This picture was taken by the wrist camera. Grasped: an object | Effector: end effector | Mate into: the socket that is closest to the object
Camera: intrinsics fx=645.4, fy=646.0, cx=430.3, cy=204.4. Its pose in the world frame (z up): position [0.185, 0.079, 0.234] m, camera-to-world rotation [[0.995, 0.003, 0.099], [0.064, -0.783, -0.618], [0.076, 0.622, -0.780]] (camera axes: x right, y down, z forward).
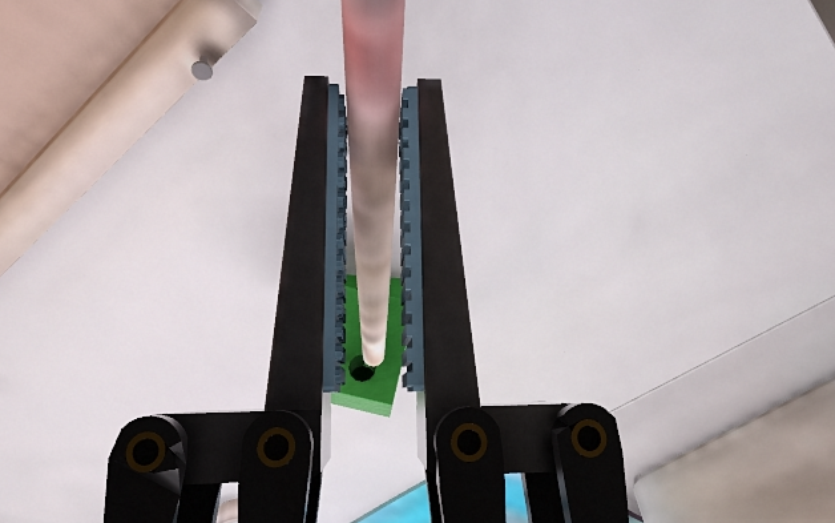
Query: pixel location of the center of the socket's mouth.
[362, 367]
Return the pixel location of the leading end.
[373, 355]
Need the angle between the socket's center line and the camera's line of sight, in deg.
12.7
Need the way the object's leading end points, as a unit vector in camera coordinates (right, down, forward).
[-0.07, 0.55, 0.83]
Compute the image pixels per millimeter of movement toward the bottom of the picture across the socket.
2.5
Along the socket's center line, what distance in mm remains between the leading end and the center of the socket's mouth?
Can't tell exactly when looking along the axis: probably 0 to 22 mm. A look from the side would settle it.
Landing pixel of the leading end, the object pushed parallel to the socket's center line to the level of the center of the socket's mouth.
[373, 360]
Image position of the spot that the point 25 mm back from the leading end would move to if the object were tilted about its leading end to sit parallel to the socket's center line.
[374, 339]
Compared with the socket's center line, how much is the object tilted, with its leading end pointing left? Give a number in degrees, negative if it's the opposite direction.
-0.9
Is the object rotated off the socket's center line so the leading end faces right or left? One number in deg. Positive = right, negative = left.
0.9
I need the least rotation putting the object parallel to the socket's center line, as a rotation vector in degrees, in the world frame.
[6, 0, -1]
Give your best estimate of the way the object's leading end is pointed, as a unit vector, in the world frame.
[0.01, -0.95, -0.31]
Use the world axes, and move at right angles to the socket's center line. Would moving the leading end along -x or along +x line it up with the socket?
-x
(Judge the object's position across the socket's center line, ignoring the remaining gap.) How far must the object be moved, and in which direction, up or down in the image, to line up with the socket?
3 mm down
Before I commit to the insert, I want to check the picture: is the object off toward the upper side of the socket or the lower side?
It's off toward the upper side in the picture.
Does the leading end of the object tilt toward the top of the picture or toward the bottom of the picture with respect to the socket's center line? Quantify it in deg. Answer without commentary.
6.4° down
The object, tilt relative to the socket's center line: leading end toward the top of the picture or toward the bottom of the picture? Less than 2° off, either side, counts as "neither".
down
